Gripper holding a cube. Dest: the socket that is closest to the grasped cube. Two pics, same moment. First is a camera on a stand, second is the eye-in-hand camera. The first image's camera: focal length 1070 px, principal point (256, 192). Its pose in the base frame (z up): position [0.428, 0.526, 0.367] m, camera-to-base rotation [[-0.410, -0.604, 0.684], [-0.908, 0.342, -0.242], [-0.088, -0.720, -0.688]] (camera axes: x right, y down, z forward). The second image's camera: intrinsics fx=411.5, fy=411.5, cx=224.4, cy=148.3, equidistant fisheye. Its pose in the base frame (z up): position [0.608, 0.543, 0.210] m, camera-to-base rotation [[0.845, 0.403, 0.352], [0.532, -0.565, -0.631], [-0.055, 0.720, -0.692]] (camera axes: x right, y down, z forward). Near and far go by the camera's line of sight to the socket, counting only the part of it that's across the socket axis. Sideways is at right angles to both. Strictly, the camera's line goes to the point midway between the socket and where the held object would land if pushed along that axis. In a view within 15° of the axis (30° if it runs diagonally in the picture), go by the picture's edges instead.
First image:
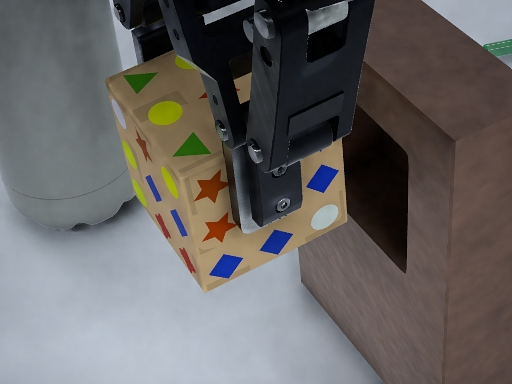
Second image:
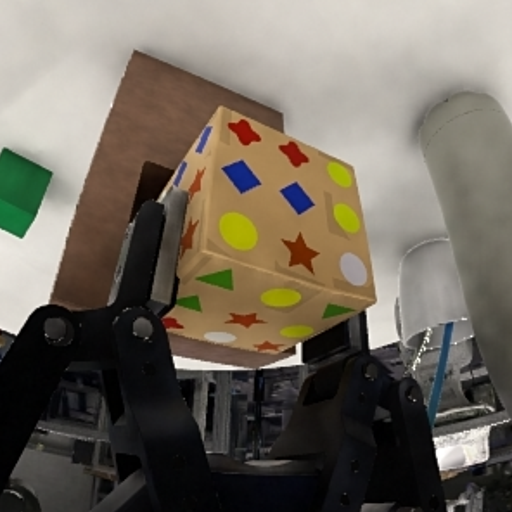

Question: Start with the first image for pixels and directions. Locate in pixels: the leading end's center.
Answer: (302, 118)
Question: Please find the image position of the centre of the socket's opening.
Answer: (358, 168)
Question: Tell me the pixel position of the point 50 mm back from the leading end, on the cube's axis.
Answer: (166, 181)
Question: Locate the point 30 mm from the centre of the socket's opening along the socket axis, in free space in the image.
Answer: (285, 202)
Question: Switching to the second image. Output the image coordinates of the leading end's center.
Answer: (212, 277)
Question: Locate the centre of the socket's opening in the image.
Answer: (194, 229)
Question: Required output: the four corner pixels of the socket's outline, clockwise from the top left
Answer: (143, 158), (251, 198), (250, 304), (118, 270)
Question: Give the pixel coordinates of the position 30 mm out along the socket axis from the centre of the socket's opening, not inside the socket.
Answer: (224, 195)
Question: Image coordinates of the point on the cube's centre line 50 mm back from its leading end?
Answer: (289, 207)
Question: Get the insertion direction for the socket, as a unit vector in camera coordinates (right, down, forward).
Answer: [-0.46, 0.60, 0.66]
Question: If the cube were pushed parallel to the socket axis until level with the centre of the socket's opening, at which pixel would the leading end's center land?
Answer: (191, 294)
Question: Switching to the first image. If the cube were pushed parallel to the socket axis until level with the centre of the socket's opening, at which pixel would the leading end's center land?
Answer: (353, 96)
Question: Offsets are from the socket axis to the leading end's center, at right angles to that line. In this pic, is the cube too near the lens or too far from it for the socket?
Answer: Too near
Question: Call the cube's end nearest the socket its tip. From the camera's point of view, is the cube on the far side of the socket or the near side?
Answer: The near side
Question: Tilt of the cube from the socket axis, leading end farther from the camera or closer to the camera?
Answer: closer
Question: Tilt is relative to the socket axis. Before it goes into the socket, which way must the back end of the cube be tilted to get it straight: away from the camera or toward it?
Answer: The back end must be tilted 2° toward the camera.
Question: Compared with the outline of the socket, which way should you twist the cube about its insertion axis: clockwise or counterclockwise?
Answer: Twist it counterclockwise.
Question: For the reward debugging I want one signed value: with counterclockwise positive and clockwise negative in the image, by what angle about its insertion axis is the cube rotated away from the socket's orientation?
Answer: -2°
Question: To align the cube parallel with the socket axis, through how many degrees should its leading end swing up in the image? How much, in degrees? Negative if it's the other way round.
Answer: -1
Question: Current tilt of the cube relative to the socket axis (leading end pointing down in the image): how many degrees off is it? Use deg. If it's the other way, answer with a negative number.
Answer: -1
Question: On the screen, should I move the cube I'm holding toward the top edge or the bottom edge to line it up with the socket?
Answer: bottom
